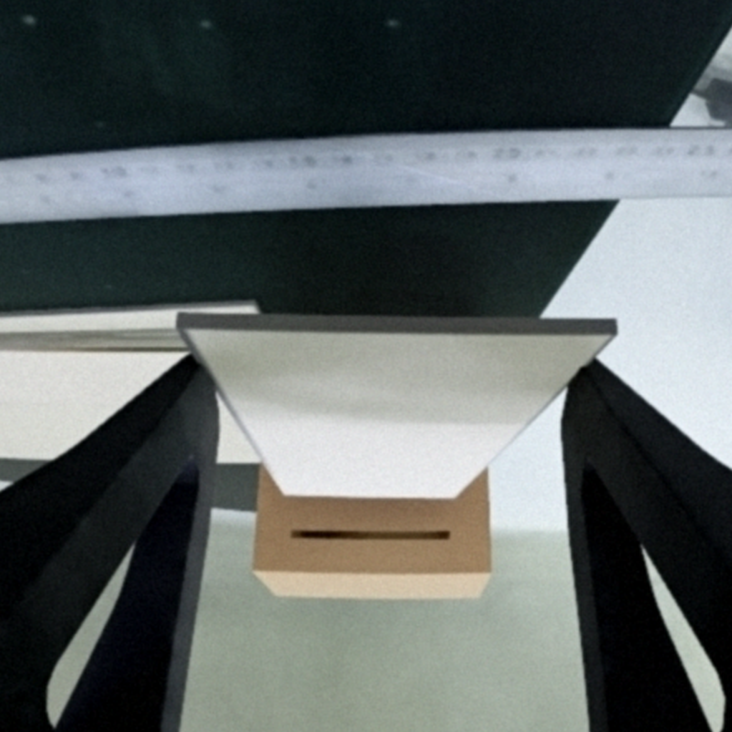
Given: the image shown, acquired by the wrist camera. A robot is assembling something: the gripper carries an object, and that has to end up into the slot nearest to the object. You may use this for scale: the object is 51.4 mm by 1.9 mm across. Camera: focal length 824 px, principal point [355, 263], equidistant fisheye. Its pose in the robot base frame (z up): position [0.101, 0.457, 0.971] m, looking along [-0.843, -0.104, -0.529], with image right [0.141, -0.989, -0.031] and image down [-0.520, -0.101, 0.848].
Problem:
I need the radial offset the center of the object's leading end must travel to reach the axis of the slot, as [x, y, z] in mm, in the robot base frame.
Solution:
[-0.2, 0.9, 7.1]
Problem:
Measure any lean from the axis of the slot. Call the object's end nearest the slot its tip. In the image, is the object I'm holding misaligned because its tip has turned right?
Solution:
No
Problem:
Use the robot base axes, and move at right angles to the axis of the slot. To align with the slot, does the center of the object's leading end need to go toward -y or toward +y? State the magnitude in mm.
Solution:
0.9 mm +y
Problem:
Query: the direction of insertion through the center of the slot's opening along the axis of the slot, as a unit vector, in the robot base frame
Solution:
[-0.98, -0.20, 0.00]
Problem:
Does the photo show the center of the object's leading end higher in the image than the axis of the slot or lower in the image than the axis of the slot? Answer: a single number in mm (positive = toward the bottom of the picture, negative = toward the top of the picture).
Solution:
-7.1
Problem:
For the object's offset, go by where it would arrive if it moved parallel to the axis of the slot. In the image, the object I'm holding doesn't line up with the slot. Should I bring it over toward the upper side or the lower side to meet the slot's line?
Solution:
lower
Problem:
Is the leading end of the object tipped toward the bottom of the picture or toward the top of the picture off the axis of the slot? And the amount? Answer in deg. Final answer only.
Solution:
9° up
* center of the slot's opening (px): [369, 535]
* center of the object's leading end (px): [369, 494]
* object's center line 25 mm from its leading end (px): [371, 483]
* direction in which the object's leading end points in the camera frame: [0.00, 0.39, 0.92]
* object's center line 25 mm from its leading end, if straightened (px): [365, 469]
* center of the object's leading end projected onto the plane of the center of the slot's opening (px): [373, 514]
